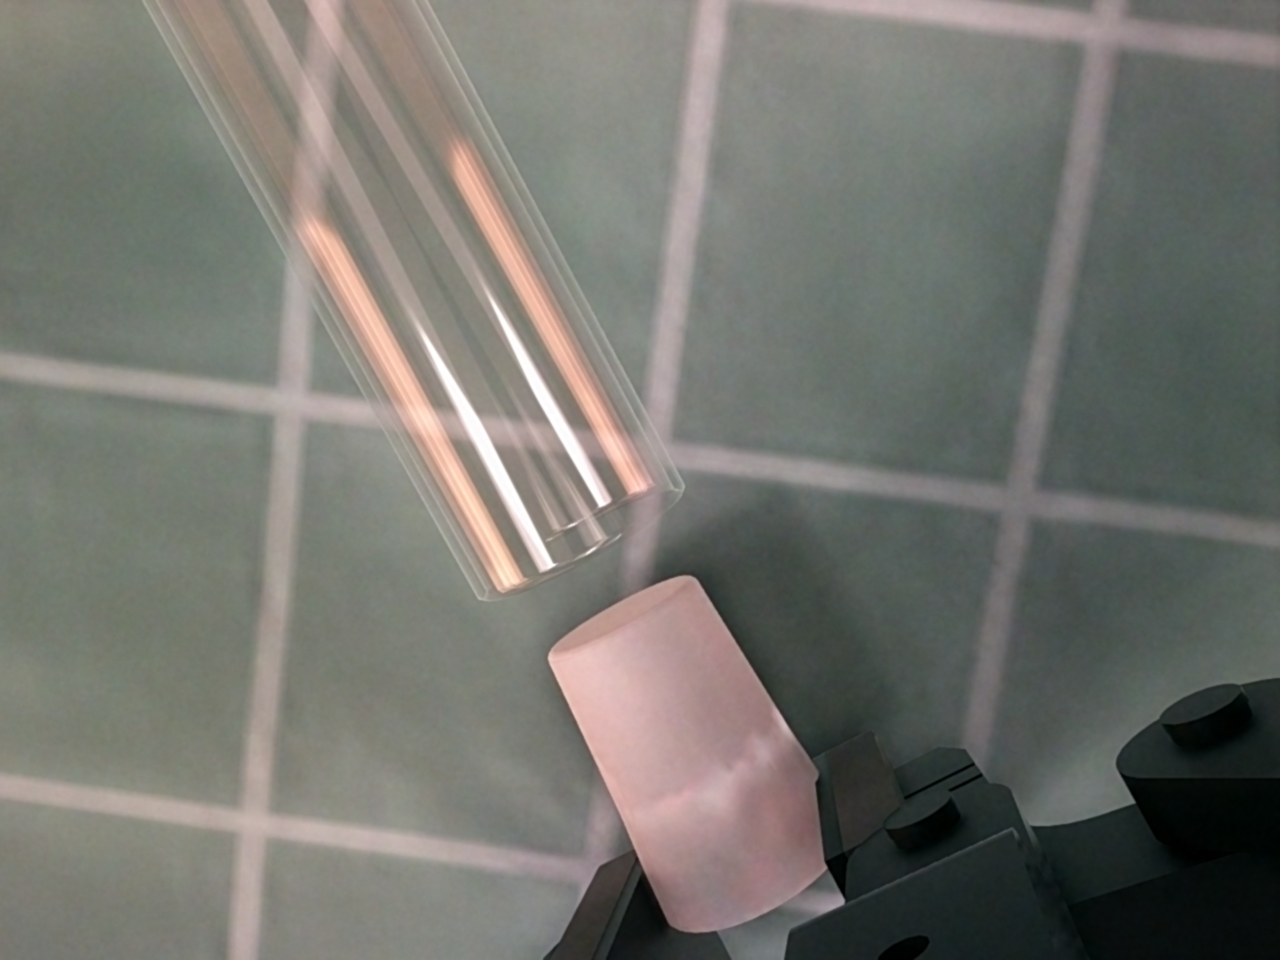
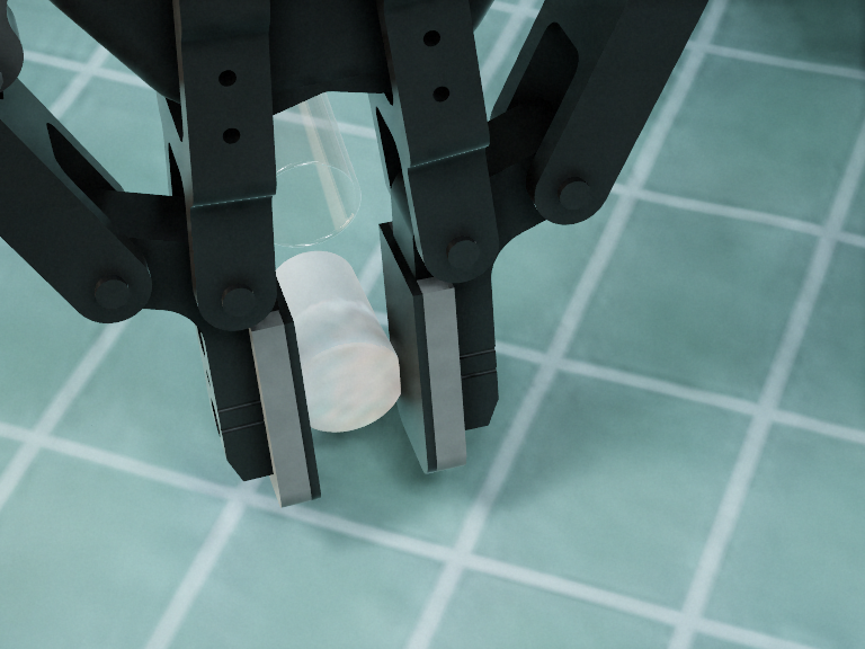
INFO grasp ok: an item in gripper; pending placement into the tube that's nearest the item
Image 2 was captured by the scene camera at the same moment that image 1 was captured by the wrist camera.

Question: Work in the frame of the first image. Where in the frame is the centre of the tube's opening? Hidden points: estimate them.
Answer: [582, 542]
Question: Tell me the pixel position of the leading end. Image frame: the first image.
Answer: [619, 613]
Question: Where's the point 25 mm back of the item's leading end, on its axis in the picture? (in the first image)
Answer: [744, 843]
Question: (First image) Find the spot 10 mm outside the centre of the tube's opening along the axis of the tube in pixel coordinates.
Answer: [637, 643]
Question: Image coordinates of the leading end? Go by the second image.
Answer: [310, 285]
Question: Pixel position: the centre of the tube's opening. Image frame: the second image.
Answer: [306, 205]
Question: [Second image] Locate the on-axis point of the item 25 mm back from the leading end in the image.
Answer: [343, 377]
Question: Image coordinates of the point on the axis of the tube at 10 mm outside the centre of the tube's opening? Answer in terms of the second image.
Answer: [318, 243]
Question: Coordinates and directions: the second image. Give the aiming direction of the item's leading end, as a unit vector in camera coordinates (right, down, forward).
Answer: [-0.26, -0.63, 0.73]
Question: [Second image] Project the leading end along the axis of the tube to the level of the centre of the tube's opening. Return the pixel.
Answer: [299, 250]
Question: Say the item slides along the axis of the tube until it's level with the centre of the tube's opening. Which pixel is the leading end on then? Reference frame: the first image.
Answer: [573, 528]
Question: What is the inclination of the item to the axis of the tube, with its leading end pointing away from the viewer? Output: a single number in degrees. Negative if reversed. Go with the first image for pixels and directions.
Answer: 4
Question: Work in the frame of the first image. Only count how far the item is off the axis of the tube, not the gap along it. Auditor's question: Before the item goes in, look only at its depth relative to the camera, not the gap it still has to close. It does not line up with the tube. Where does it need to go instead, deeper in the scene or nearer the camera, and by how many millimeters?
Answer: Nearer the camera, 10 mm
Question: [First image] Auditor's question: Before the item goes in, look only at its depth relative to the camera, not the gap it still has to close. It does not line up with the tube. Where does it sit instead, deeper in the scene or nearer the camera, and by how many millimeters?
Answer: Deeper in the scene, 10 mm
